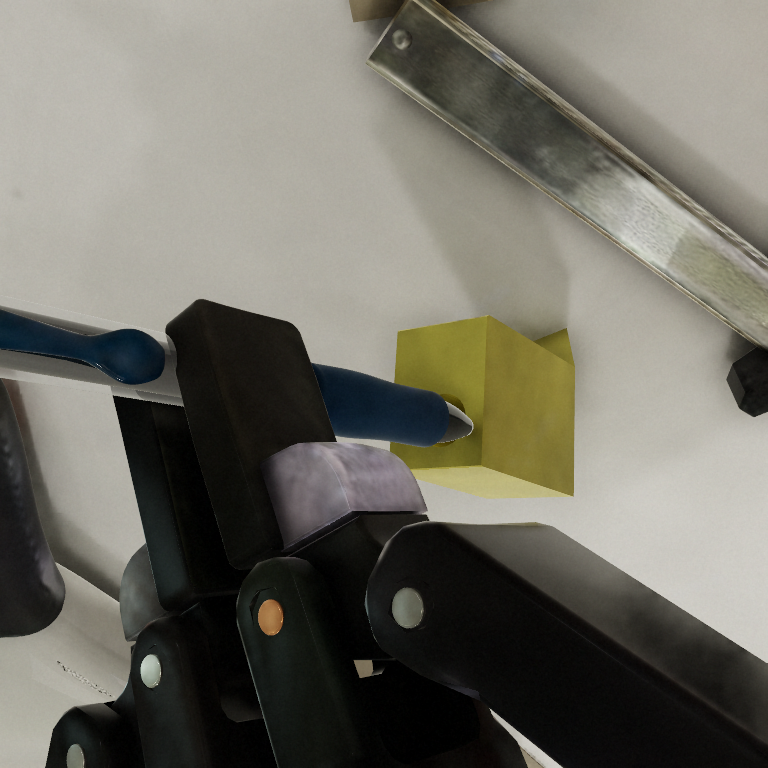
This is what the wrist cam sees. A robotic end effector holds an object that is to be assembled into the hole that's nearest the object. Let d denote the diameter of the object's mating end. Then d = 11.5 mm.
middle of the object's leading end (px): (465, 426)
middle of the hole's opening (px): (442, 420)
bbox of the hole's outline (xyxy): [419, 393, 465, 447]
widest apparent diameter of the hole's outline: 55 px
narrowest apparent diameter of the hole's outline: 44 px
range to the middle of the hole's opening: 18.8 cm
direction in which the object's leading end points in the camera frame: [0.59, 0.14, 0.79]
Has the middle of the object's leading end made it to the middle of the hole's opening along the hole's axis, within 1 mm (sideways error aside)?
yes
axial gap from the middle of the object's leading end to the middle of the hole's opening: 0.9 mm
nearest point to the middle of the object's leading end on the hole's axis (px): (440, 419)
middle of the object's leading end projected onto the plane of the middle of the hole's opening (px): (468, 427)
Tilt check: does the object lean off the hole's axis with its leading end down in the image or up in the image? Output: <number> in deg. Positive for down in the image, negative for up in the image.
-5
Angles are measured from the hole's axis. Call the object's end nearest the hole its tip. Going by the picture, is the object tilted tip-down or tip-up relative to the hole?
tip-up
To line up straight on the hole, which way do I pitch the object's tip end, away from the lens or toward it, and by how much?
Toward the lens, 3°
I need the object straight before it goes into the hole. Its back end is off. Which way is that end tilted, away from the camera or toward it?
Toward the camera.
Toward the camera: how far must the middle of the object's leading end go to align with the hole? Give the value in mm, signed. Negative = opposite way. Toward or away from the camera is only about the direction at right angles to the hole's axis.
-7.1
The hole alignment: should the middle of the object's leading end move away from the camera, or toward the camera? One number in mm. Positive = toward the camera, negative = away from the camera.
-7.1
